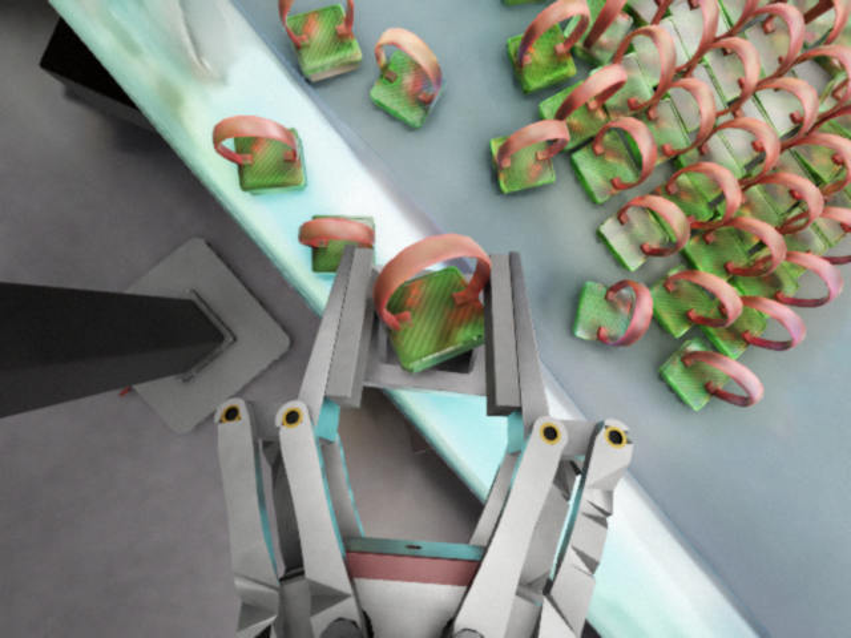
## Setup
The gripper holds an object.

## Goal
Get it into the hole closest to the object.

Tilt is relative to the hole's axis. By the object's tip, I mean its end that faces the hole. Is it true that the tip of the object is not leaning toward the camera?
No
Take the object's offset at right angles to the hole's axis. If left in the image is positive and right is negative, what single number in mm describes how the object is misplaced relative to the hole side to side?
-1.3 mm
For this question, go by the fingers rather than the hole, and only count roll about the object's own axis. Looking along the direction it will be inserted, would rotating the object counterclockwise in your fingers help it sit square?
No
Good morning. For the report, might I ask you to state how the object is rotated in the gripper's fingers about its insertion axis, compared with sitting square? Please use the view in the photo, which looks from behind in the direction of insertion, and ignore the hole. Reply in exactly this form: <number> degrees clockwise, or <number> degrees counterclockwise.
28 degrees counterclockwise
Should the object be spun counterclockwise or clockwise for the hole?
Clockwise
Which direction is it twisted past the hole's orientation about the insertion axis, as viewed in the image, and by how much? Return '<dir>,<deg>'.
counterclockwise,31
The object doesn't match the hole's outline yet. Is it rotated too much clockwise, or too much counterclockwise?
It's rotated too much counterclockwise.
